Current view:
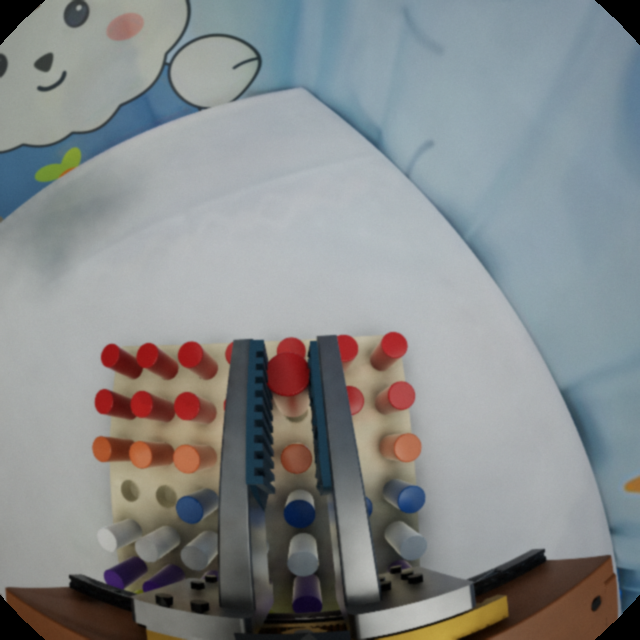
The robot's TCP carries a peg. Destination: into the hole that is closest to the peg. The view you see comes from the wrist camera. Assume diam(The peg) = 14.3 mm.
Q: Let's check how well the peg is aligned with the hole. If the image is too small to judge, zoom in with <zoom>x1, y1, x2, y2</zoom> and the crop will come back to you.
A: <zoom>240, 350, 340, 450</zoom>
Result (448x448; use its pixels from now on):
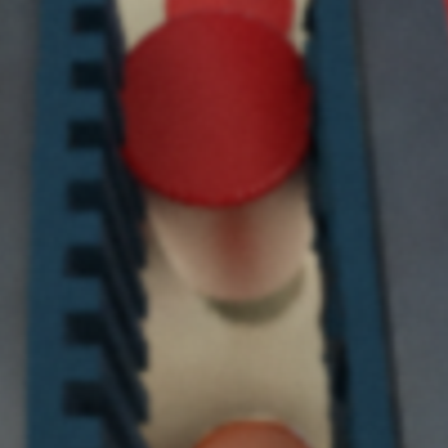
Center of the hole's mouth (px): (247, 269)
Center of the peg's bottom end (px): (237, 230)
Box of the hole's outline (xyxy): [192, 215, 303, 324]
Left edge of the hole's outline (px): (191, 267)
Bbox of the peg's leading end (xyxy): [163, 159, 311, 302]
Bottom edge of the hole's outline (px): (247, 324)
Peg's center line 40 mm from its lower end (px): (213, 105)
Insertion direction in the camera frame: [-0.05, 0.40, 0.92]
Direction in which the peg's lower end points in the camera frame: [-0.05, 0.47, 0.88]
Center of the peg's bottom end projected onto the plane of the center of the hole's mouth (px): (249, 269)

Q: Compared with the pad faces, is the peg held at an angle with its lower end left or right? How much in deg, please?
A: 0°

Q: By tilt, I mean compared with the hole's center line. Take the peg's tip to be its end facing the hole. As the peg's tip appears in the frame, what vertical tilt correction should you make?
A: Tip tilted up

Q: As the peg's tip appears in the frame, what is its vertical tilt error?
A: Tip tilted down
